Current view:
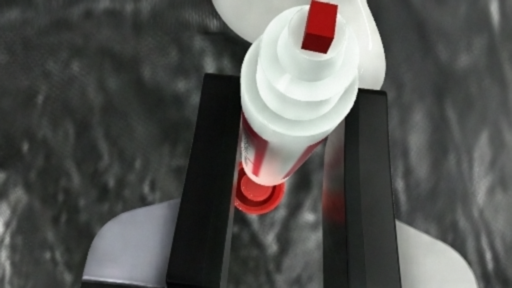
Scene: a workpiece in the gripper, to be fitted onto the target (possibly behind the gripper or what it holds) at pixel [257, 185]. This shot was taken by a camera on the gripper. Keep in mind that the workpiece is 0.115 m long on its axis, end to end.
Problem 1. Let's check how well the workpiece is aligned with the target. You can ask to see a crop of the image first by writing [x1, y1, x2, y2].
[190, 90, 340, 240]
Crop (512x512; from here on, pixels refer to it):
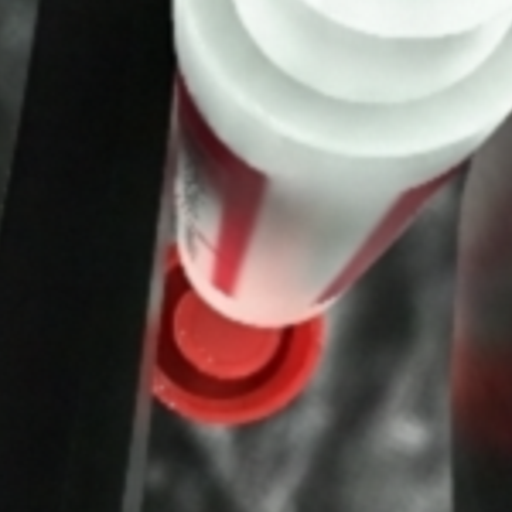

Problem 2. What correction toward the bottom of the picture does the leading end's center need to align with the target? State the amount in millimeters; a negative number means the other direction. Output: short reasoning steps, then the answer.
Leading end at [269, 235], target at [230, 325]
Gap along the axis ≈ 1.3 mm
Pushed straight on, it lands at [268, 236]
Its miss has a component of 89.8 px toward the top of the picture
Scale that way ≈ 10.87 px/mm
Offset = 89.8 / 10.87 = 8.3 mm
=> +8.3

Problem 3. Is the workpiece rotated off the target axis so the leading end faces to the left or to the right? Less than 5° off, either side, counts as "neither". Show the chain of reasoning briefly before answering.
Leading end at [269, 235]
50 mm back along its center line: [306, 138]
If it were straight, that would be at [344, 201]
The difference has a component of 37.3 px to the left
At about 15.42 px/mm, that's 37.3 / 15.42 = 2.4 mm
Its back end leans asin(2.4 / 50) = 3° that way, so its leading end points to the right
=> neither

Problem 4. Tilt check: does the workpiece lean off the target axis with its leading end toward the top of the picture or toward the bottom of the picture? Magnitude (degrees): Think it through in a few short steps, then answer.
Leading end at [269, 235]
50 mm back along its center line: [306, 138]
If it were straight, that would be at [344, 201]
The difference has a component of 62.9 px toward the top of the picture
At about 15.47 px/mm, that's 62.9 / 15.47 = 4.1 mm
Its back end leans asin(4.1 / 50) = 5° that way, so its leading end points toward the bottom of the picture
=> 5° down
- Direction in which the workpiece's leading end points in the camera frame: [-0.02, 0.15, 0.99]
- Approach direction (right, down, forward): [-0.07, 0.07, 0.99]
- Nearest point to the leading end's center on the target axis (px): [231, 325]
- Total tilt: 5°
